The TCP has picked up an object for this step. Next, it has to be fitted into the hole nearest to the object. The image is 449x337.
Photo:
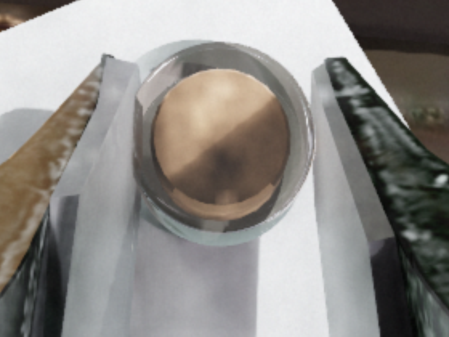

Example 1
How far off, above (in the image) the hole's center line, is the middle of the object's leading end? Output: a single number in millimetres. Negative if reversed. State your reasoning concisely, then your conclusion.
Leading end at [219, 155], hole at [202, 135]
Gap along the axis ≈ 3.7 mm
Pushed straight in, it lands at [214, 163]
Its miss has a component of 27.2 px toward the bottom of the picture
Scale that way ≈ 6.78 px/mm
Offset = 27.2 / 6.78 = 4.0 mm
Answer: -4.0

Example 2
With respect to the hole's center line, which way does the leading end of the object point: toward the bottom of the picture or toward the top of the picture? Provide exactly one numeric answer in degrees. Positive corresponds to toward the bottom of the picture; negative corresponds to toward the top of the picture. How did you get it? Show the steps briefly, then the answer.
Leading end at [219, 155]
10 mm back along its center line: [220, 142]
If it were straight, that would be at [234, 134]
The difference has a component of 8.0 px toward the bottom of the picture
At about 7.34 px/mm, that's 8.0 / 7.34 = 1.1 mm
Its tail end leans asin(1.1 / 10) = 6° that way, so its leading end points toward the top of the picture
Answer: -6

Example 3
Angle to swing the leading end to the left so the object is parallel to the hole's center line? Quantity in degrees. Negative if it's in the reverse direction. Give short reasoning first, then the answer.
Leading end at [219, 155]
10 mm back along its center line: [220, 142]
If it were straight, that would be at [234, 134]
The difference has a component of 13.6 px to the left
At about 7.31 px/mm, that's 13.6 / 7.31 = 1.9 mm
Its tail end leans asin(1.9 / 10) = 11° that way, so its leading end points to the right
Answer: 11

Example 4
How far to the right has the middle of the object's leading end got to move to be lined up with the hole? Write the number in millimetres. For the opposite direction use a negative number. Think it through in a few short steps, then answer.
Leading end at [219, 155], hole at [202, 135]
Gap along the axis ≈ 3.7 mm
Pushed straight in, it lands at [214, 163]
Its miss has a component of 11.7 px to the right
Scale that way ≈ 6.74 px/mm
Offset = 11.7 / 6.74 = 1.7 mm
Answer: -1.7

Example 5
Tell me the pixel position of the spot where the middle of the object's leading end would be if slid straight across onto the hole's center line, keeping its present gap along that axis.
[207, 127]
